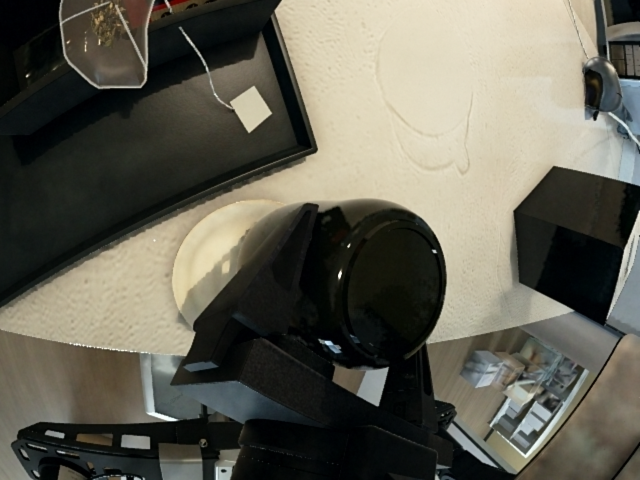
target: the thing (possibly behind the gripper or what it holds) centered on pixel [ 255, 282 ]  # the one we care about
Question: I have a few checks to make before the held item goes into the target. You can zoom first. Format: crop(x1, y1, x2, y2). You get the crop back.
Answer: crop(140, 80, 500, 440)
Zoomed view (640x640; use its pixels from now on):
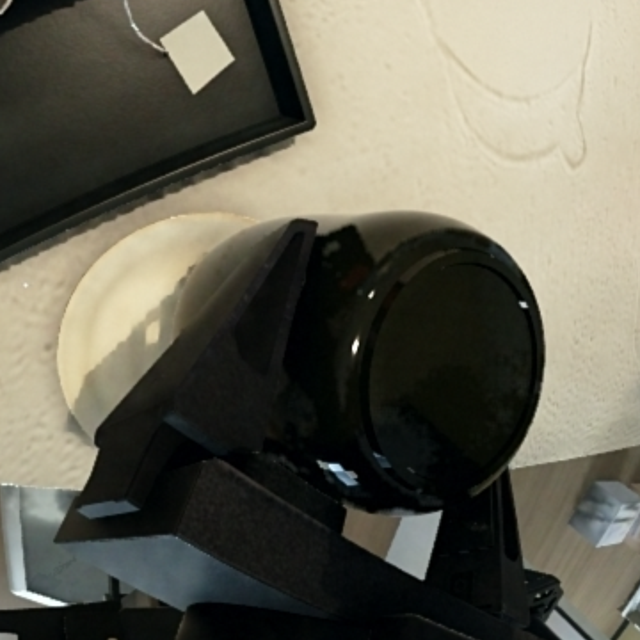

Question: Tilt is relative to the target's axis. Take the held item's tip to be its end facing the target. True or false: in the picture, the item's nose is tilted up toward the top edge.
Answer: False

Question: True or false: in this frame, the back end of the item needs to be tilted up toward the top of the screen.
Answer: False

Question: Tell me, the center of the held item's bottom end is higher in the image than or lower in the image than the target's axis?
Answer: Higher

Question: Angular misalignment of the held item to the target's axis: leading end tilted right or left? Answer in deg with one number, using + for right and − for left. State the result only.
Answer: -8

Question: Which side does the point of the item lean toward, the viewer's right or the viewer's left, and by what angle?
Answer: The viewer's left, 8°
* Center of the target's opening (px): (204, 359)
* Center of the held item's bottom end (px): (286, 340)
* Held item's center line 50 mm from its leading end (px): (363, 355)
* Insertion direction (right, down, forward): [-0.39, -0.30, 0.87]
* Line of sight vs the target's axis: 28°
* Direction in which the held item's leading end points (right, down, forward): [-0.50, 0.00, 0.87]
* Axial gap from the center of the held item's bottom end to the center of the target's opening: 18 mm
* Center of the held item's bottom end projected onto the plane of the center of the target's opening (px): (271, 323)
